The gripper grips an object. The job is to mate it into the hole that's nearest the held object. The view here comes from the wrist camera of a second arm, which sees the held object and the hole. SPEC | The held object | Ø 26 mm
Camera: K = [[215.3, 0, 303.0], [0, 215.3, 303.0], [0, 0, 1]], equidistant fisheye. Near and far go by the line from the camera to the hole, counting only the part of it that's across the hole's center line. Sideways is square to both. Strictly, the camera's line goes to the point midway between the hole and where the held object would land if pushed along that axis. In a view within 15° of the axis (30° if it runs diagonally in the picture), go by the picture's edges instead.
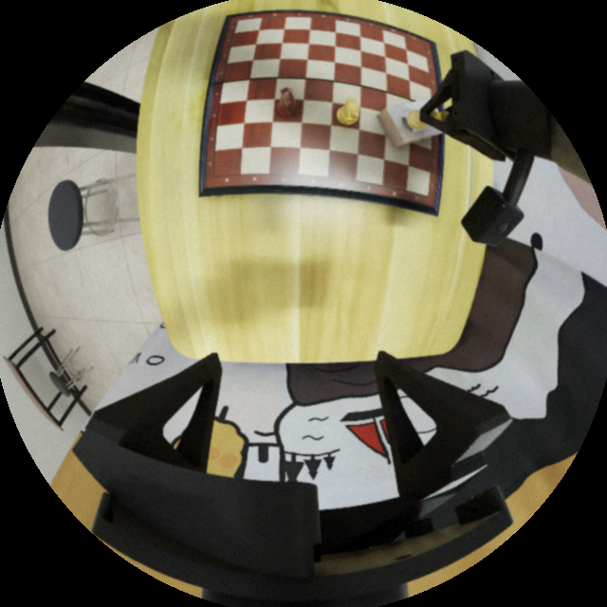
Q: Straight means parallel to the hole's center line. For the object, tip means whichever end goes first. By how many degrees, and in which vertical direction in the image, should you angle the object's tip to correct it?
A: 14° down
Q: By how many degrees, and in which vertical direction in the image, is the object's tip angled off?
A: 14° up
